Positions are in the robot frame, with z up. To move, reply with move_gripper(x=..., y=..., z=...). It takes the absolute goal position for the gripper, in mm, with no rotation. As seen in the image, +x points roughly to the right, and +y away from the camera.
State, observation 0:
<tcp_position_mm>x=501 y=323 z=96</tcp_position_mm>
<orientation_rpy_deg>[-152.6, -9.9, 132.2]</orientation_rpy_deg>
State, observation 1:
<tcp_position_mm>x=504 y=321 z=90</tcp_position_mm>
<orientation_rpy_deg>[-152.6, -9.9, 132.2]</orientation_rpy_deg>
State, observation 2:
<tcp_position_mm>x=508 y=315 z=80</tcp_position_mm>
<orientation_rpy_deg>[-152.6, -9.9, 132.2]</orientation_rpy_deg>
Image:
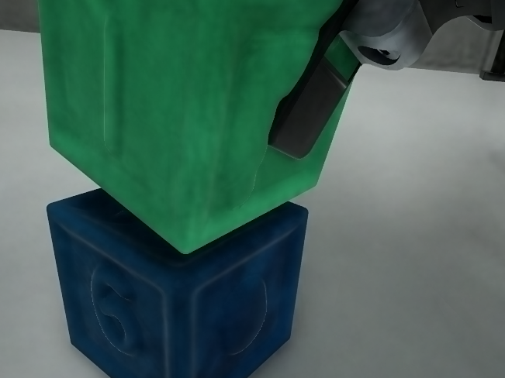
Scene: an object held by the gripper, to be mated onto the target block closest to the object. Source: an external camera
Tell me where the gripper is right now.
x=508 y=315 z=80
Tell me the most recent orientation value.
[-152.6, -9.9, 132.2]
